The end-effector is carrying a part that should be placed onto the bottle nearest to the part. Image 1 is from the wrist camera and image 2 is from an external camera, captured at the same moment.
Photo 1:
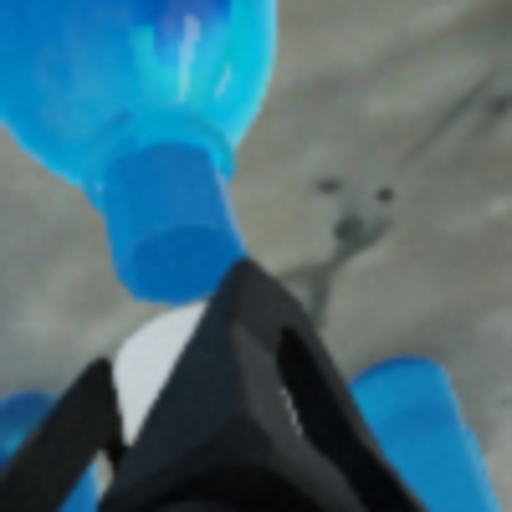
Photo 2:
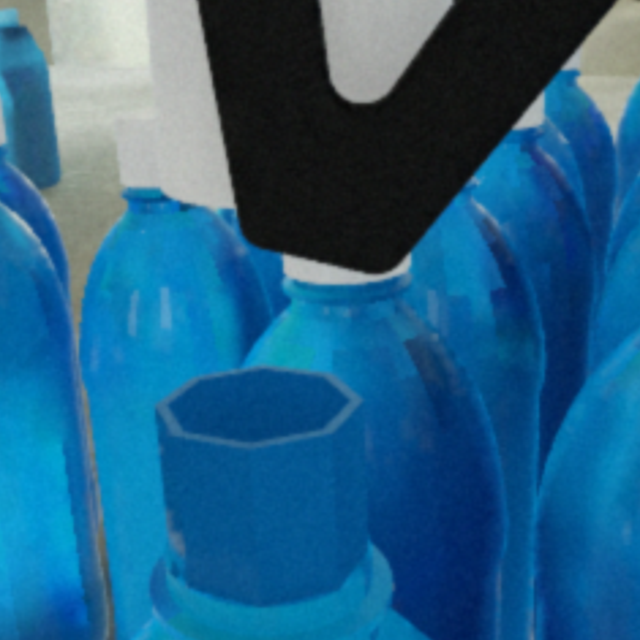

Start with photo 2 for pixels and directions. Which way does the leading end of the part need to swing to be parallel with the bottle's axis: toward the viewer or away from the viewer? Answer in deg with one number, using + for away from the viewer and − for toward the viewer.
0

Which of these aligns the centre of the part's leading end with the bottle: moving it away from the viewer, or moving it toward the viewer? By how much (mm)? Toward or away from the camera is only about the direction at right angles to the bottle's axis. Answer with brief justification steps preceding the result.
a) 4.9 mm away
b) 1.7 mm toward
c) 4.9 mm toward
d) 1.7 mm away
Photo 2: leading end at (302, 176), bottle at (257, 402)
Photo 1: leading end at (204, 360), bottle at (182, 263)
Let g be the gap along the axis, d the offset away from photo 2's camera, and s the offset to the right in photo 2
s ≈ 6.6 mm
In photo 2 it looks 24.2 mm out along the axis: 0.92 g + 0.4 d - 0.01 s = 24.2
In photo 1 it looks -0.3 mm across the axis (right is positive): -0.78 d - 0.63 s = -0.3
Solving: g = 28.5 mm, d = -4.9 mm
So: a

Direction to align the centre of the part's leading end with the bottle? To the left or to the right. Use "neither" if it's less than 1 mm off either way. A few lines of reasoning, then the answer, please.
Leading end at (302, 176), bottle at (257, 402)
Gap along the axis ≈ 28.6 mm
Pushed straight on, it lands at (314, 417)
Its miss has a component of 55.9 px to the right
Scale that way ≈ 8.41 px/mm
Offset = 55.9 / 8.41 = 6.6 mm
So: Left

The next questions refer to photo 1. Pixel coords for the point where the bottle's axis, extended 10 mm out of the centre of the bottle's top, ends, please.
(192, 304)

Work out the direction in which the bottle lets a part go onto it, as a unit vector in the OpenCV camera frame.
[-0.14, -0.80, 0.58]

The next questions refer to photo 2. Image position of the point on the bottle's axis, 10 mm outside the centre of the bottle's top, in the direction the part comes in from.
(252, 326)

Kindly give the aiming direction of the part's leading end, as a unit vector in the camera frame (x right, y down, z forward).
[0.08, 0.94, 0.33]

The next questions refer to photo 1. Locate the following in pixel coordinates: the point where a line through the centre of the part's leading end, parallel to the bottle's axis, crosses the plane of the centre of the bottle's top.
(173, 236)

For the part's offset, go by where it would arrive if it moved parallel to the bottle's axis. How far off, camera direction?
8.3 mm too close to the camera.

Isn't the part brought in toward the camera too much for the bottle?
Yes
